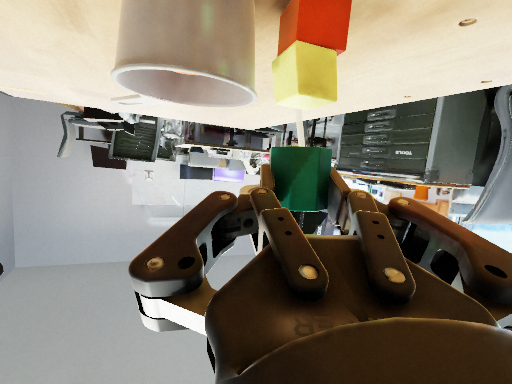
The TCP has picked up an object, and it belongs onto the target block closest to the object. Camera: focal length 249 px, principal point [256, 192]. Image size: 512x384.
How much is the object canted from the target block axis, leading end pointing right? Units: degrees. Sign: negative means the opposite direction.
-3
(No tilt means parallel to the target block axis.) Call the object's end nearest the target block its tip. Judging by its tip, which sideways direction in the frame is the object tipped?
Left
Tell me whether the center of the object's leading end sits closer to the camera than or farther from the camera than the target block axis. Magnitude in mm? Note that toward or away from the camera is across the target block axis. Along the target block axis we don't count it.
Hard to tell from this view: probably between 14 mm closer and 1 mm closer. I'd look again from closer, or from another side.
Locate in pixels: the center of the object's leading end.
[299, 148]
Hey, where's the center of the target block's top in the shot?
[304, 104]
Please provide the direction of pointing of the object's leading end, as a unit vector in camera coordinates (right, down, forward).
[0.03, -0.99, -0.10]
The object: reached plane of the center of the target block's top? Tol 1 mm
No
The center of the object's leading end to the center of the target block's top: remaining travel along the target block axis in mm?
30 mm
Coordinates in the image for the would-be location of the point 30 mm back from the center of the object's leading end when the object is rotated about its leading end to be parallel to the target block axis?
[294, 194]
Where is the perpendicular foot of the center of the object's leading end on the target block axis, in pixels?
[299, 149]
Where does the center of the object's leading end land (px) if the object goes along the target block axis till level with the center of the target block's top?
[304, 100]
